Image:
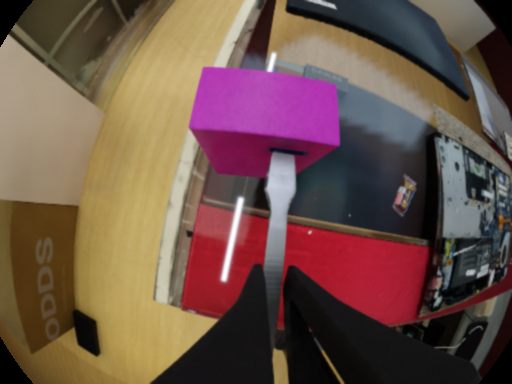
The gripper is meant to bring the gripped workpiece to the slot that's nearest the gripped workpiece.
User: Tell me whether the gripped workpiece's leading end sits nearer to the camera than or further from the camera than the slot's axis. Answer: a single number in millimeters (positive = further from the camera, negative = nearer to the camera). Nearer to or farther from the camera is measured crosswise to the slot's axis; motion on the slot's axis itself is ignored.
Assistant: -6.5
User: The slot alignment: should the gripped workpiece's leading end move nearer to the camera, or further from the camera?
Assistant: further
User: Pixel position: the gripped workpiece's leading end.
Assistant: [283, 151]
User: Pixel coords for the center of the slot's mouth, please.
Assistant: [287, 151]
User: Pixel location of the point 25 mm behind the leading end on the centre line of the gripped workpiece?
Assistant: [279, 208]
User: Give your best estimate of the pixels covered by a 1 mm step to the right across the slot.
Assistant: 2.1
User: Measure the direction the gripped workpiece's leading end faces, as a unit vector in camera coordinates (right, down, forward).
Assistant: [0.09, -0.99, 0.11]
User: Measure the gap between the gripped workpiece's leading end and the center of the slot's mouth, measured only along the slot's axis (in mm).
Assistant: 2.3
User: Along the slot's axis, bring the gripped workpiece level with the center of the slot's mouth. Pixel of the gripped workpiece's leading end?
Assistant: [283, 147]
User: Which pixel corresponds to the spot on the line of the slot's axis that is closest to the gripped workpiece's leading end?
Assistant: [287, 156]
